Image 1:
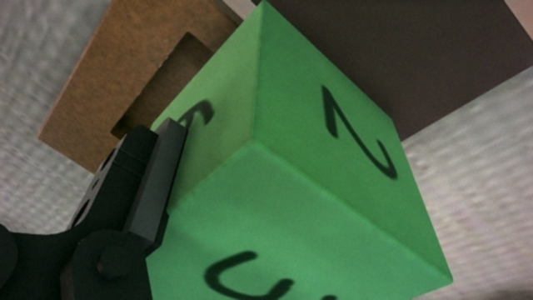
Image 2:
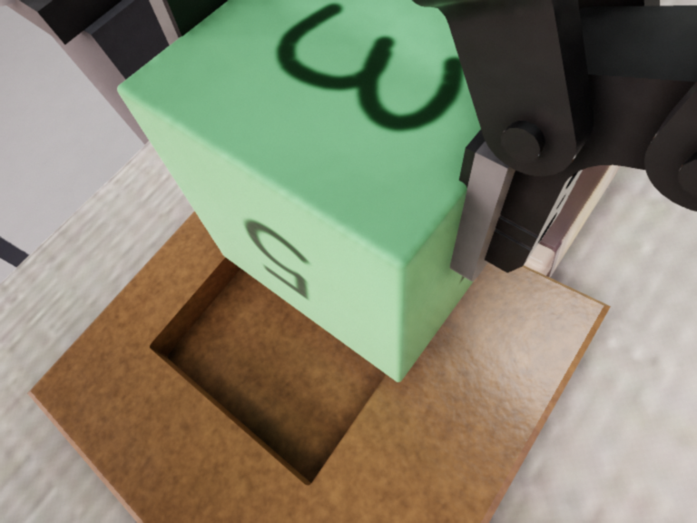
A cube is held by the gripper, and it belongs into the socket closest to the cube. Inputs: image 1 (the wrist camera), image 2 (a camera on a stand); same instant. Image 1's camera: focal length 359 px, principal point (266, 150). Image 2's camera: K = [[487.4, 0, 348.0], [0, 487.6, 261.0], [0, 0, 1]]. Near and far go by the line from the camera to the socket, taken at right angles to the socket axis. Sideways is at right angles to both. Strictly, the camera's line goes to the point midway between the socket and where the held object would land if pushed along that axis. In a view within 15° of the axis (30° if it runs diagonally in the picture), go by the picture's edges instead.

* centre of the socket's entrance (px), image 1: (210, 138)
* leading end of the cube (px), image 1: (270, 121)
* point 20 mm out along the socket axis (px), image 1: (196, 169)
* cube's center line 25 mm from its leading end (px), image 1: (269, 166)
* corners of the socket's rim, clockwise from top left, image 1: (187, 30), (321, 145), (225, 211), (109, 132)
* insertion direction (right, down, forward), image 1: [0.16, -0.64, 0.75]
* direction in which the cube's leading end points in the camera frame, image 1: [0.03, -0.67, 0.74]
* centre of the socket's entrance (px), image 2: (293, 314)
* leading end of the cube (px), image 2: (372, 233)
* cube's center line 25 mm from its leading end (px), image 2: (368, 183)
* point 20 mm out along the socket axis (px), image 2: (269, 286)
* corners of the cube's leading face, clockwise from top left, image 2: (353, 122), (524, 211), (399, 385), (222, 255)
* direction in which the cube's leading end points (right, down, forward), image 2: [0.09, 0.47, 0.88]
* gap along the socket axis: 8 mm
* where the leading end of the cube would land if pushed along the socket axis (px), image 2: (377, 246)
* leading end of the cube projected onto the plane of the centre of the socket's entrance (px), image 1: (273, 109)
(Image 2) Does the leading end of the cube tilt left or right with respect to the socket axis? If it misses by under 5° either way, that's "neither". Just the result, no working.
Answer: left
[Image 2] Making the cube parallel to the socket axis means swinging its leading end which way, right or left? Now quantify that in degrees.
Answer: 7° right
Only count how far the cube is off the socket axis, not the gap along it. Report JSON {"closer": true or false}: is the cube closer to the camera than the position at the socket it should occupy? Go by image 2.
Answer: {"closer": false}
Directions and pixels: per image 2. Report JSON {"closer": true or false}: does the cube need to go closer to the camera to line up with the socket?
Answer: {"closer": true}
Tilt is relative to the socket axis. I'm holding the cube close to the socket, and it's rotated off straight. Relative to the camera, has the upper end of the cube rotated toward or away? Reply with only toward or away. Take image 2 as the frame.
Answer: toward
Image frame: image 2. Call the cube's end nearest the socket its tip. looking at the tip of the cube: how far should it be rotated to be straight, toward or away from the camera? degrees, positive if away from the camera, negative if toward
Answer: -4°
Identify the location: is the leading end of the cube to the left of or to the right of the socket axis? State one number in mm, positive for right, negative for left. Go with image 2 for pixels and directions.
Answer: +33
